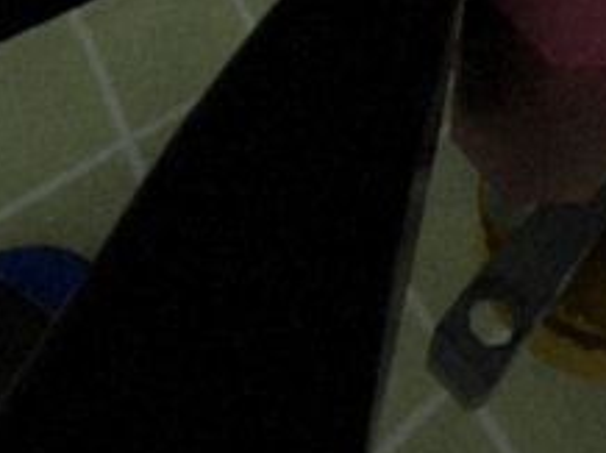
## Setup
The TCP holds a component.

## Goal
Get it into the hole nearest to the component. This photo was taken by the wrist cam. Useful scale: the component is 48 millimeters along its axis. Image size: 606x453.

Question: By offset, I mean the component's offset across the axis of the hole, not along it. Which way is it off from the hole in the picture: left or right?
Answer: Left
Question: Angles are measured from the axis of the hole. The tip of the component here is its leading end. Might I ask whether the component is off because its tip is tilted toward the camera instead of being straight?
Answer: No
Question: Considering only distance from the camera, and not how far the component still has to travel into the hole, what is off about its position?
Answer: It is too close to the camera
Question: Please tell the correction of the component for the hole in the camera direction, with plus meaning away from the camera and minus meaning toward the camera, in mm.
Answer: +2.0 mm
